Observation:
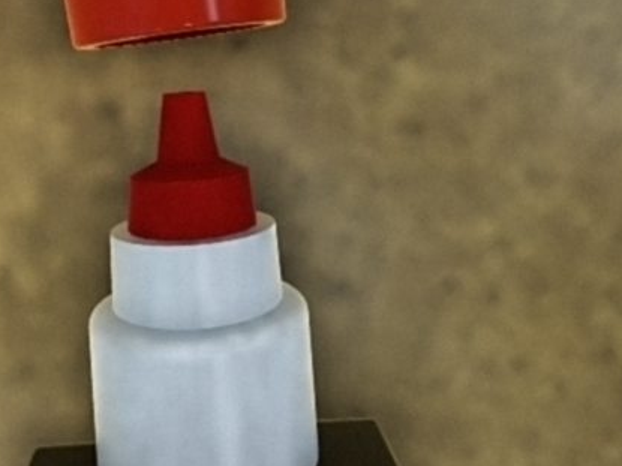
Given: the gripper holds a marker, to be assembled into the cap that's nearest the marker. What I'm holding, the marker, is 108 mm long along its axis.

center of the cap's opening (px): (180, 35)
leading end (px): (183, 92)
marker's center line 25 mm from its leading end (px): (206, 421)
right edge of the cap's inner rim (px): (266, 24)
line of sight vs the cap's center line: 87.7°
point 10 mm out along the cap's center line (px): (197, 163)
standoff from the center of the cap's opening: 4 mm
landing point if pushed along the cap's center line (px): (176, 35)
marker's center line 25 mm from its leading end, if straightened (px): (227, 416)
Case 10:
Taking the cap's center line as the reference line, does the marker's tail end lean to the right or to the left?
left
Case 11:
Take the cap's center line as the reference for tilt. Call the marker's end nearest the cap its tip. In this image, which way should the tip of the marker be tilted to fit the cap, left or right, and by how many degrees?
Left, 3.8 degrees
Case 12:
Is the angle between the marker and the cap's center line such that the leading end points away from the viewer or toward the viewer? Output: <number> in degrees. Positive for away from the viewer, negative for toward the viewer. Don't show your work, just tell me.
1.1
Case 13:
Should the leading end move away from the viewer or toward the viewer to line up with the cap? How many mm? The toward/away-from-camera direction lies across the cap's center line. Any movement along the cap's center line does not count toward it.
Can't tell exactly from this view: somewhere between 1 mm toward and 12 mm away. I'd look again from closer, or from another side.
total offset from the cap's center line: 2 mm
